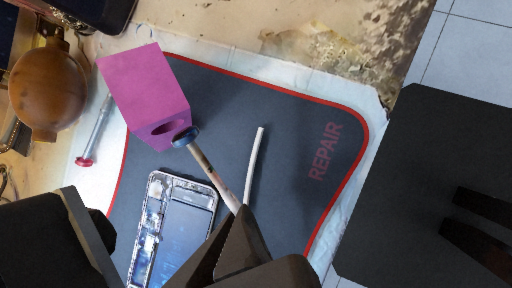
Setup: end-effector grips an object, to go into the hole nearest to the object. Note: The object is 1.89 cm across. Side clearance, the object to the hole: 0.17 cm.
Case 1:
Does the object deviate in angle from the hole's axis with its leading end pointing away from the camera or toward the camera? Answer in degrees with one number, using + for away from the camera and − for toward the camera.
-19
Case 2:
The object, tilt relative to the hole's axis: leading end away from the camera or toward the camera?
Toward
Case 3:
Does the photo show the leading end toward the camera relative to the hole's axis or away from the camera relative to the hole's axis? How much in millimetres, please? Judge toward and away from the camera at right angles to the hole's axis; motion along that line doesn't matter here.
Hard to tell from this view: somewhere between 15.0 mm toward and 4.0 mm toward. A closer look or another angle would help.
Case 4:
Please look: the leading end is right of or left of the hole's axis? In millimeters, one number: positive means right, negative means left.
6.5
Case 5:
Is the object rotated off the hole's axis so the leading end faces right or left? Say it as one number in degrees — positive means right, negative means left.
-9
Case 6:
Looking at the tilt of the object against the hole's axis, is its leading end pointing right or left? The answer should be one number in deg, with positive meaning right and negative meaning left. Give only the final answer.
-9
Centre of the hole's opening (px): [168, 127]
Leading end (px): [181, 130]
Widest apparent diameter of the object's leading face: 28 px
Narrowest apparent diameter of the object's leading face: 3 px
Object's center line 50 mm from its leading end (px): [222, 189]
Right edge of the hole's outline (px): [184, 120]
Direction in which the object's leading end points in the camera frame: [-0.47, -0.82, -0.33]
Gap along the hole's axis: 7.4 mm
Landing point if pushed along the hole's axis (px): [176, 120]
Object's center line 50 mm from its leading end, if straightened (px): [217, 201]
